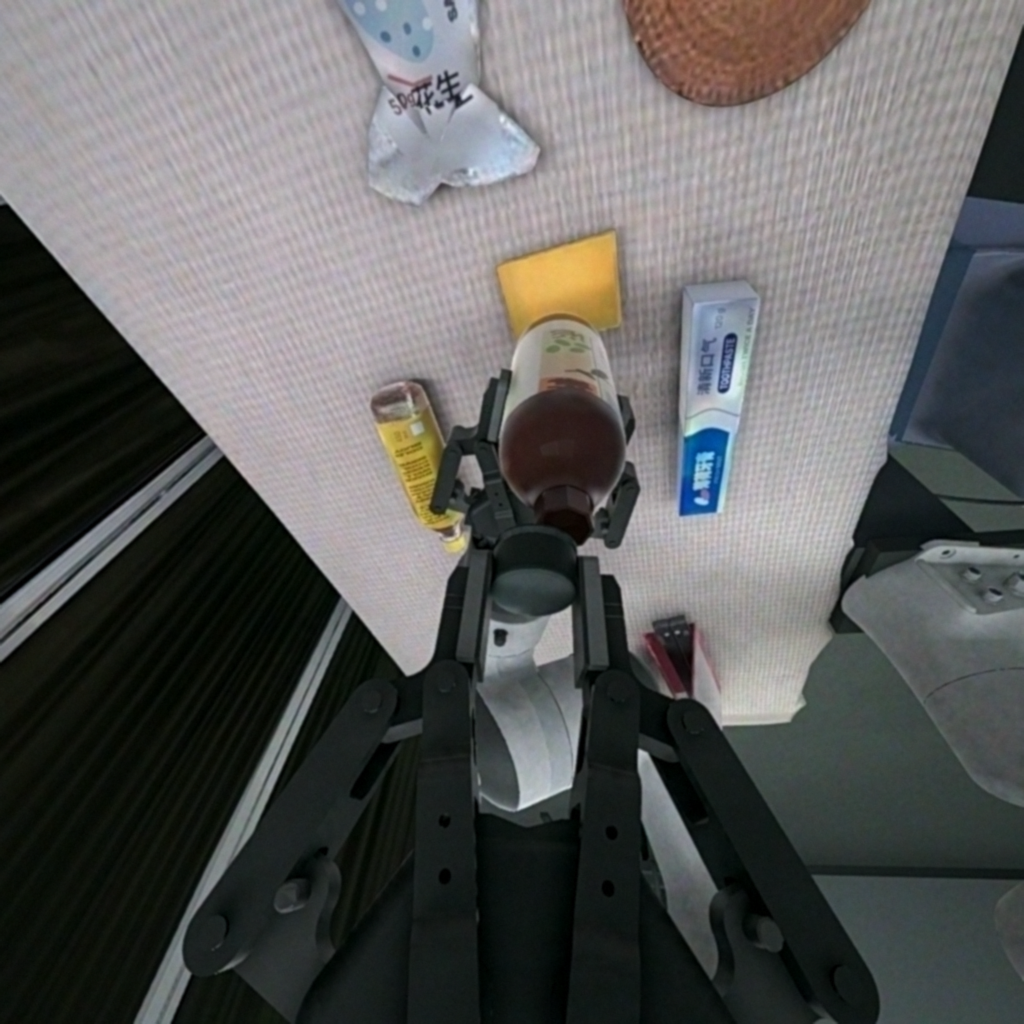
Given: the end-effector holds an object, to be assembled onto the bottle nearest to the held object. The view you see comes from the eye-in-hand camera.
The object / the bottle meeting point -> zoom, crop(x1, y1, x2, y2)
crop(410, 410, 630, 630)
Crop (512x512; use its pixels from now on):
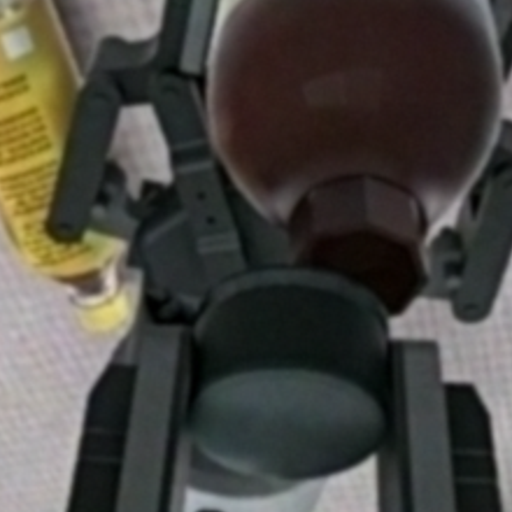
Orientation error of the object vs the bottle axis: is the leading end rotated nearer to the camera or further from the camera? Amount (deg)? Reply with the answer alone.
Nearer, 5 degrees
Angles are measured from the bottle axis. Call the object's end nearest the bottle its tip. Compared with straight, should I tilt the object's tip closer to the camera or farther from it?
Farther from the camera.
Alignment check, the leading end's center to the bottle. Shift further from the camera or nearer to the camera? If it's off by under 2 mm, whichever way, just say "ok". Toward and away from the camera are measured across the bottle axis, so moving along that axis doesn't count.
Further
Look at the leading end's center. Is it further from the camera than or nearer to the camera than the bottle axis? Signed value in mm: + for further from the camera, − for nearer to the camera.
-6.7
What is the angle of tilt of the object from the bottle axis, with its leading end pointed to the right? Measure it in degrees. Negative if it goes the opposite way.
1
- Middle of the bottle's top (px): (358, 276)
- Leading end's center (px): (290, 330)
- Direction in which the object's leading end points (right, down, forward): [0.07, -0.72, 0.69]
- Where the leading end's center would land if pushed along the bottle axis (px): (292, 246)
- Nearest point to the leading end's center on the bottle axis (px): (362, 360)
